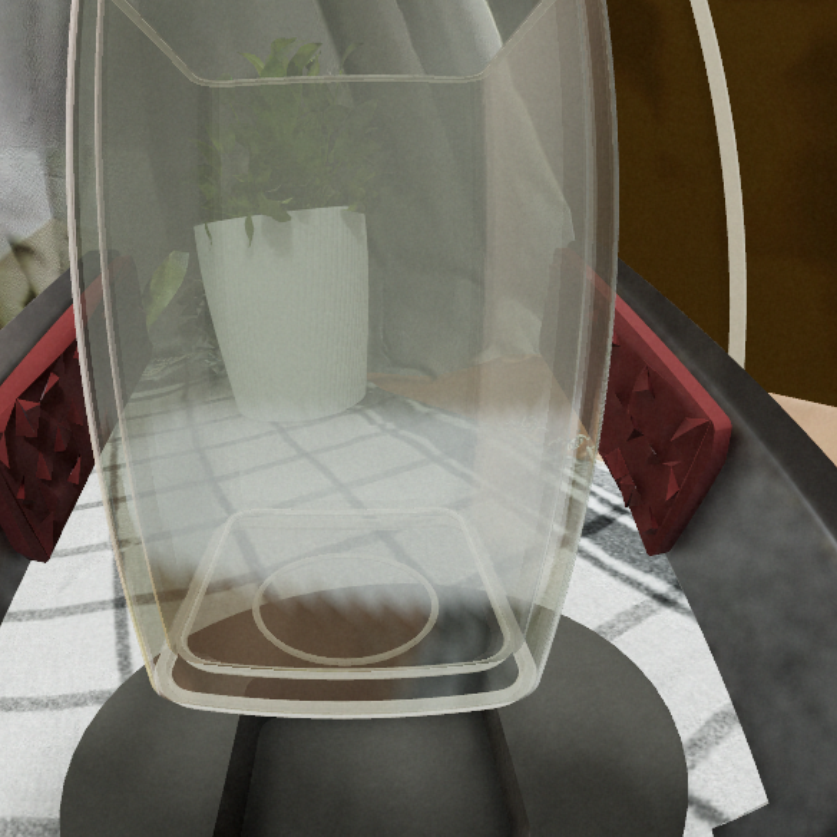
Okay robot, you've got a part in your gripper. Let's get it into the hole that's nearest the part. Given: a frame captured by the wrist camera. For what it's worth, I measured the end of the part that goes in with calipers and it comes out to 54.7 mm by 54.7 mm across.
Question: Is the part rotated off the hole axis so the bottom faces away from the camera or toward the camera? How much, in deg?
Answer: toward, 0.9 degrees

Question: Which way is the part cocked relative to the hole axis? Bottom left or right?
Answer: left

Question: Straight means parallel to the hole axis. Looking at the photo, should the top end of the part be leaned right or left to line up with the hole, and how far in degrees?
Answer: Left, 5.7°

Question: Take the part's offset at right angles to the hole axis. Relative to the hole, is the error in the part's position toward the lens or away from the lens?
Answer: Away from the lens

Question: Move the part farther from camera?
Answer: No

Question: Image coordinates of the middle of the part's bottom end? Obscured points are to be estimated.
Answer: [345, 604]

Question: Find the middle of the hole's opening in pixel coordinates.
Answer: [367, 759]

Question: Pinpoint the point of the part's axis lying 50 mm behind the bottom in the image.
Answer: [344, 312]

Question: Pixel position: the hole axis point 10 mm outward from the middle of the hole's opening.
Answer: [363, 733]

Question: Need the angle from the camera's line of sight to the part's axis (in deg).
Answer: 51.2 degrees

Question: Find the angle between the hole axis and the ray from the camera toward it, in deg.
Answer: 33.3 degrees

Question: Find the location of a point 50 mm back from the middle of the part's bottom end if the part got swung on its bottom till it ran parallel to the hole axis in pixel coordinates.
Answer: [308, 315]

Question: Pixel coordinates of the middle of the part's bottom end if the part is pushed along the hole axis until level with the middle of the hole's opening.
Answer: [363, 734]
